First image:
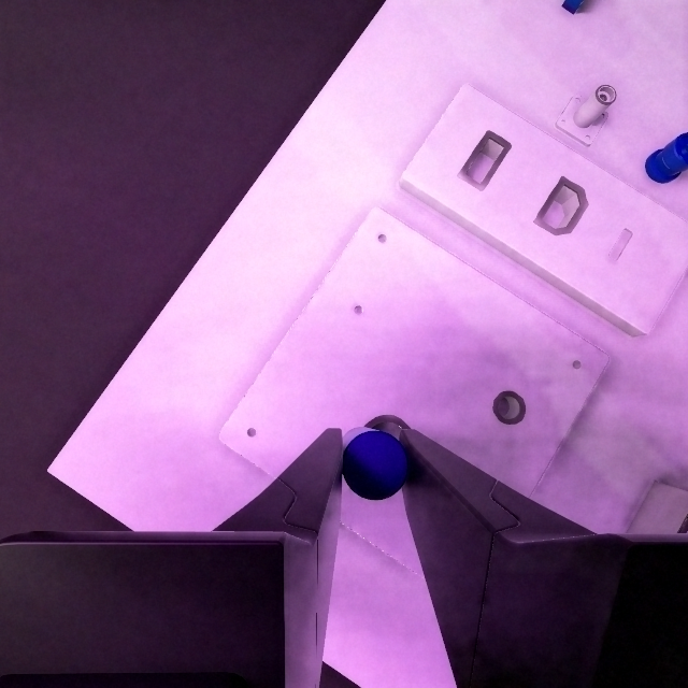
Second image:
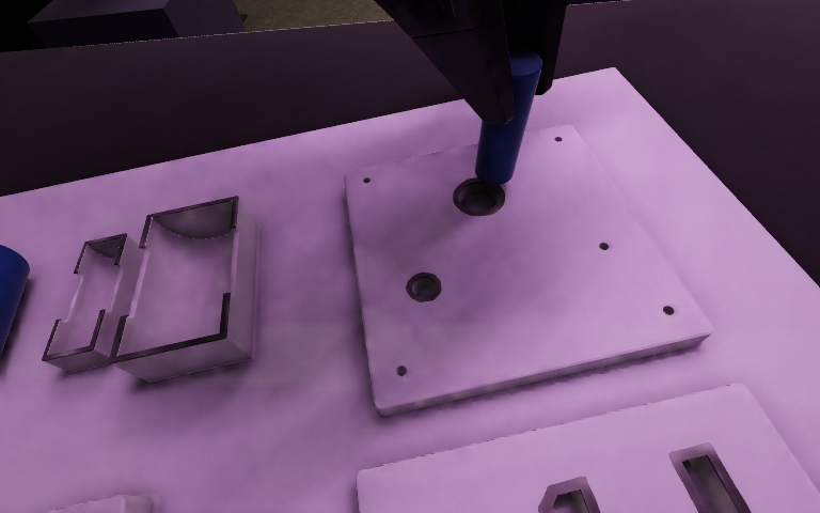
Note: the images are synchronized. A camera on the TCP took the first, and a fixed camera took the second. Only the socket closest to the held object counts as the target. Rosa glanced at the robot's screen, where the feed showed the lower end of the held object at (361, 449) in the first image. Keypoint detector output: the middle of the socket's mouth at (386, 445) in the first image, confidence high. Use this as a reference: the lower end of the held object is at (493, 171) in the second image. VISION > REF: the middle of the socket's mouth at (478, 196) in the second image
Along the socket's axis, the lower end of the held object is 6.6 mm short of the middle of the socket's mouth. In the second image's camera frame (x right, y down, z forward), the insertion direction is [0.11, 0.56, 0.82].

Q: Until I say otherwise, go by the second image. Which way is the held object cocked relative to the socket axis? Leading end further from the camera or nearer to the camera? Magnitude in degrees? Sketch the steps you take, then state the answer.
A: Leading end at (493, 171)
30 mm back along its center line: (506, 112)
If it were straight, that would be at (499, 108)
The difference has a component of 2.8 px nearer to the camera
At about 1.75 px/mm, that's 2.8 / 1.75 = 1.6 mm
Its rear end leans asin(1.6 / 30) = 3° that way, so its leading end points further from the camera
=> further, 3°

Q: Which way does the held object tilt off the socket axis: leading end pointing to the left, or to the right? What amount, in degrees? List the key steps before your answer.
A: Leading end at (493, 171)
30 mm back along its center line: (506, 112)
If it were straight, that would be at (499, 108)
The difference has a component of 6.6 px to the right
At about 2.87 px/mm, that's 6.6 / 2.87 = 2.3 mm
Its rear end leans asin(2.3 / 30) = 4° that way, so its leading end points to the left
=> left, 4°

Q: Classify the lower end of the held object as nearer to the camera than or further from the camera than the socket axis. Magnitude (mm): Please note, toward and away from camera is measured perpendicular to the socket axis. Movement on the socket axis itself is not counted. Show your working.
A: Leading end at (493, 171), socket at (478, 196)
Gap along the axis ≈ 6.6 mm
Pushed straight in, it lands at (492, 182)
Its miss has a component of 14.3 px further from the camera
Scale that way ≈ 1.71 px/mm
Offset = 14.3 / 1.71 = 8.4 mm
=> further, 8.4 mm
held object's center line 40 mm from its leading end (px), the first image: (372, 461)
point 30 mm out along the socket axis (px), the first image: (400, 461)
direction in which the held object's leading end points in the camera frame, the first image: [-0.03, 0.19, 0.98]
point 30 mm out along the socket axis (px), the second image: (481, 139)
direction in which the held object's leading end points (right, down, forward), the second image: [0.04, 0.51, 0.86]
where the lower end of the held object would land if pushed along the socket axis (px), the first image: (360, 446)

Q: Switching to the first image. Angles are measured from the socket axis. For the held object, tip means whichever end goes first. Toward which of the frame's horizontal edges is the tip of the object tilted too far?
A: Toward the bottom edge

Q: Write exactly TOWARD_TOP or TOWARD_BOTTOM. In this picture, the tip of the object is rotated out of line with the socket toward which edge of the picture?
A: TOWARD_BOTTOM

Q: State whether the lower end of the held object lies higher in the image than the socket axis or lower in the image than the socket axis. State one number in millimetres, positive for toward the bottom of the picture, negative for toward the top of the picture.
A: 0.5
